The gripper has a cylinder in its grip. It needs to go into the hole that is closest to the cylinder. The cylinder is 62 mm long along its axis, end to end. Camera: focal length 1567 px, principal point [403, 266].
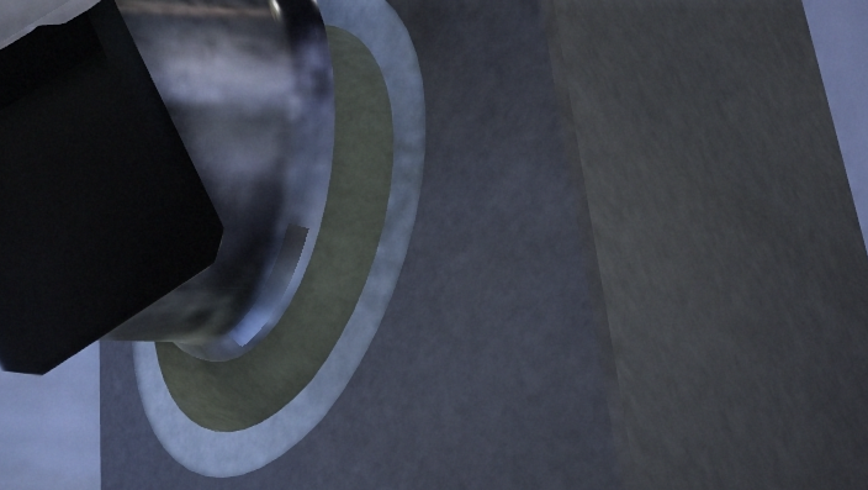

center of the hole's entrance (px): [261, 225]
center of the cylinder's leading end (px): [228, 153]
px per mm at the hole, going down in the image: 9.8
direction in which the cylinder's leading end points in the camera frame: [0.83, 0.02, 0.55]
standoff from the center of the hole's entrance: 5.4 mm
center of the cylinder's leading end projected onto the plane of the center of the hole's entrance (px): [273, 166]

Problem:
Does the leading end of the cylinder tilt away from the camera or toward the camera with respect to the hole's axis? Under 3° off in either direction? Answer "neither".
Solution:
neither
